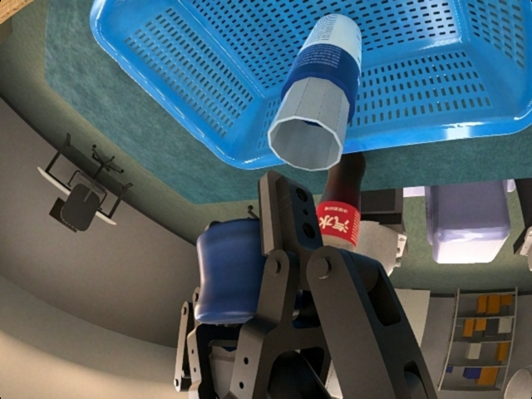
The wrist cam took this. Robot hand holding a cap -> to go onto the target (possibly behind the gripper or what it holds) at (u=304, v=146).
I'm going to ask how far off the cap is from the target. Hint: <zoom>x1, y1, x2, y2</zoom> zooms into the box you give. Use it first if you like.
<zoom>140, 69, 470, 399</zoom>
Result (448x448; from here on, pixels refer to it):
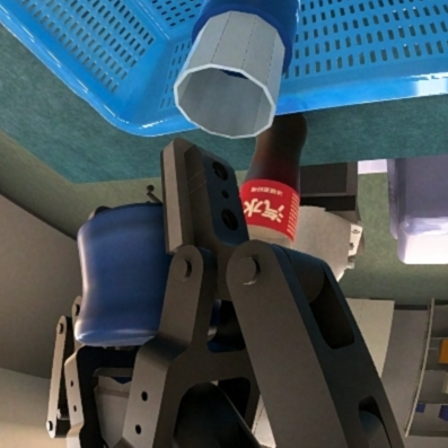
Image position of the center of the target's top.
[223, 105]
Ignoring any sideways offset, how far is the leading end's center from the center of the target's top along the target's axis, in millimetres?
48 mm
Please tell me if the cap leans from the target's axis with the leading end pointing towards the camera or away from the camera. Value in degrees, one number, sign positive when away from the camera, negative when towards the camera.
+10
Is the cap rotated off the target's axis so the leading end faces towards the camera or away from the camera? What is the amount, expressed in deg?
10° away
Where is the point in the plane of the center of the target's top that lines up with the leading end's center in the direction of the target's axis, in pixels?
[183, 126]
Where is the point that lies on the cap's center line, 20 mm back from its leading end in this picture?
[147, 285]
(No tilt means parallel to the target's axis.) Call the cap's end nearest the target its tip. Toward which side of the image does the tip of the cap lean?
Left
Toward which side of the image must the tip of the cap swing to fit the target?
Right
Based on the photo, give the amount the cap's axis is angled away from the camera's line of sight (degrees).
66
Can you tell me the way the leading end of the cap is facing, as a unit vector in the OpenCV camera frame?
[-0.13, -0.83, 0.54]
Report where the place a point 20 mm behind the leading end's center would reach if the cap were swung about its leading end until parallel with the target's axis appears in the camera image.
[121, 283]
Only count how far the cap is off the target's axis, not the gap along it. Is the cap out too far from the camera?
Yes
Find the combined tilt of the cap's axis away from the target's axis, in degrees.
27
